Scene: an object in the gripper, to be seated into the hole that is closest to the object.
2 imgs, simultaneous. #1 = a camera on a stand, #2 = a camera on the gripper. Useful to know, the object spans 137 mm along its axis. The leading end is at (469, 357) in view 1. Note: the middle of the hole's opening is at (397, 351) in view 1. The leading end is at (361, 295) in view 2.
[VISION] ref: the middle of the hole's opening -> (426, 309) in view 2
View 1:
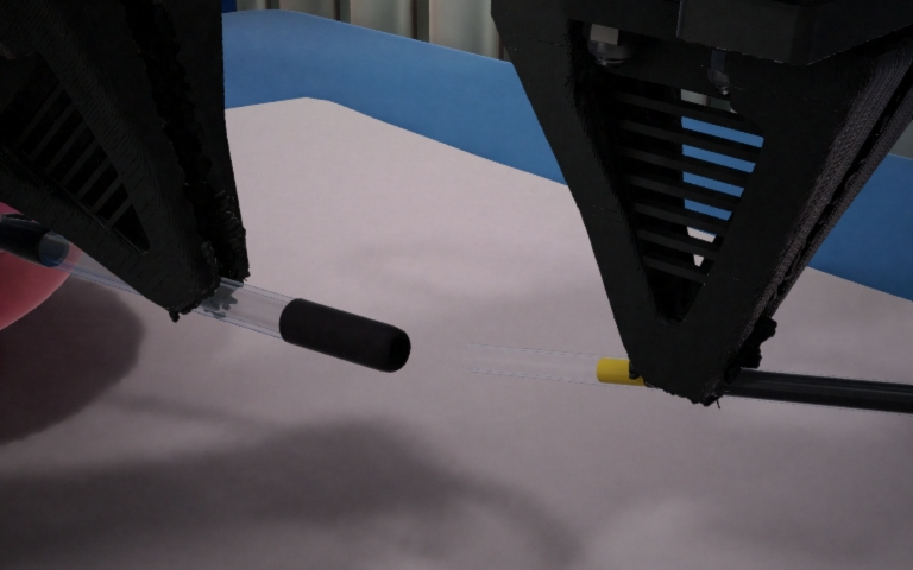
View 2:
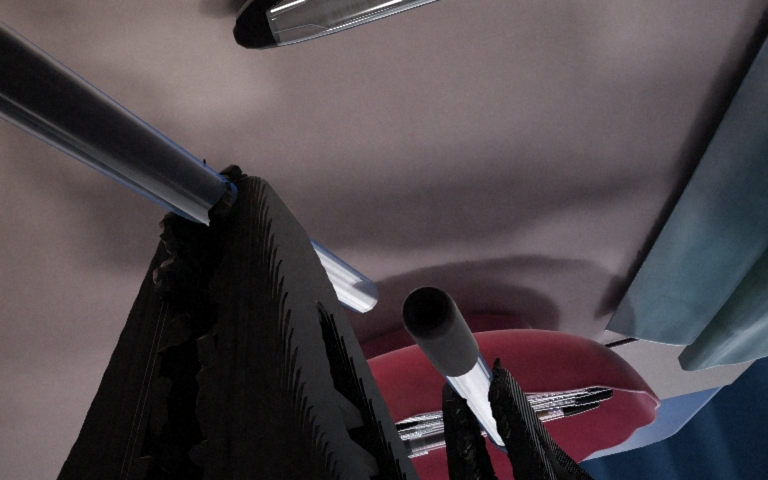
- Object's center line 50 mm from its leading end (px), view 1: (692, 378)
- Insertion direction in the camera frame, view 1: [-0.79, -0.25, 0.55]
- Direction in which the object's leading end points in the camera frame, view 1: [-0.80, -0.05, 0.59]
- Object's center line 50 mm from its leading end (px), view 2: (235, 217)
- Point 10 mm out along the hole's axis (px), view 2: (411, 287)
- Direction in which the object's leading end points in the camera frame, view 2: [0.25, 0.23, 0.94]
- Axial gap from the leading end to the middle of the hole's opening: 11.8 mm
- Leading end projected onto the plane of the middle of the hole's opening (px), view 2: (381, 320)
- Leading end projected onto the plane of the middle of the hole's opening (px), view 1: (422, 341)

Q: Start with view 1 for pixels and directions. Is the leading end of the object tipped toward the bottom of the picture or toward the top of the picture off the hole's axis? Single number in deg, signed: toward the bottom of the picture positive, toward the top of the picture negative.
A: 11

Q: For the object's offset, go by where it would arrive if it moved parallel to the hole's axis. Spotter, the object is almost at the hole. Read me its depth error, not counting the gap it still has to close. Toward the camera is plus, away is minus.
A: -7.1 mm

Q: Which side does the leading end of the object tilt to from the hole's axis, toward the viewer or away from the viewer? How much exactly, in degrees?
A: Away, 4°

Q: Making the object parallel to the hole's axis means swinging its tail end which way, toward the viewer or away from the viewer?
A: Away

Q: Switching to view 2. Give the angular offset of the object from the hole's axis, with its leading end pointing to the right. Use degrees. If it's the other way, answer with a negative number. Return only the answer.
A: -1

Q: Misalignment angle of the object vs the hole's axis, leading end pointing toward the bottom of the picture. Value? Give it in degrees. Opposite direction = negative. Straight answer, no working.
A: -11

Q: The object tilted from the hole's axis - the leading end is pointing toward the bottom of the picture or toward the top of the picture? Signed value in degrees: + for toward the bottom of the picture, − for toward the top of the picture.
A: -11
